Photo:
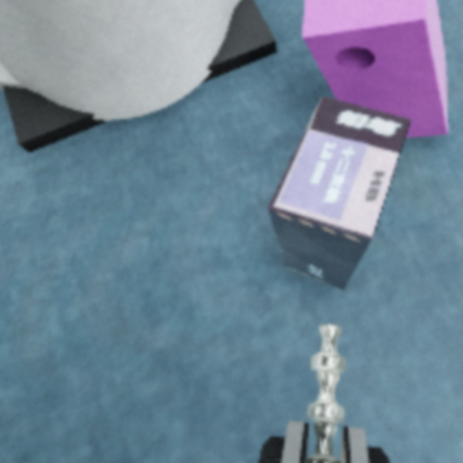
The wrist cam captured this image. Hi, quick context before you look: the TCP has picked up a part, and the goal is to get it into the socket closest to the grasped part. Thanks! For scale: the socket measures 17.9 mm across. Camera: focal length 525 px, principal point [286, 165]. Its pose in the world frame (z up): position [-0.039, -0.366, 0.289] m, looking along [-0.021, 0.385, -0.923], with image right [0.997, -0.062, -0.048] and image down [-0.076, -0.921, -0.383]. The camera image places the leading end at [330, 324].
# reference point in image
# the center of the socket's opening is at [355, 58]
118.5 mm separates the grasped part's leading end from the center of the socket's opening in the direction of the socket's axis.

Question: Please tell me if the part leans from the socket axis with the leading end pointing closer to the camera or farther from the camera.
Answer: Farther

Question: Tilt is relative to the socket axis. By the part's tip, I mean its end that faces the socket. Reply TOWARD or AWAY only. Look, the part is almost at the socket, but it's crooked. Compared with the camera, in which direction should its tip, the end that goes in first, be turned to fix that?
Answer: TOWARD

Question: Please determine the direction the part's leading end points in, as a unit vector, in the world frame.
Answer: [0.15, 0.98, -0.16]

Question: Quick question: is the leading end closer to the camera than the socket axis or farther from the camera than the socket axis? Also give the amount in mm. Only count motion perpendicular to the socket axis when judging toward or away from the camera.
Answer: 5.4 mm closer

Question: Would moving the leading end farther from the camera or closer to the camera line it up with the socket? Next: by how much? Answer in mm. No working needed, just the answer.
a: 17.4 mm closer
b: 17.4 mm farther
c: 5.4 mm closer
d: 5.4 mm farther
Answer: d

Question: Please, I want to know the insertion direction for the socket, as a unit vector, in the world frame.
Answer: [0.15, 0.99, 0.00]

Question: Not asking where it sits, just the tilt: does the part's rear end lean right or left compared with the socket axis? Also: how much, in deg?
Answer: 0°
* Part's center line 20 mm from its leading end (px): [327, 383]
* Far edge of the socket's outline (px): [354, 69]
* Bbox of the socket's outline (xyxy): [335, 47, 375, 69]
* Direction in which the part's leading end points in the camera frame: [0.09, -0.85, 0.52]
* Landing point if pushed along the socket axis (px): [344, 51]
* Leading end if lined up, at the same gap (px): [343, 327]
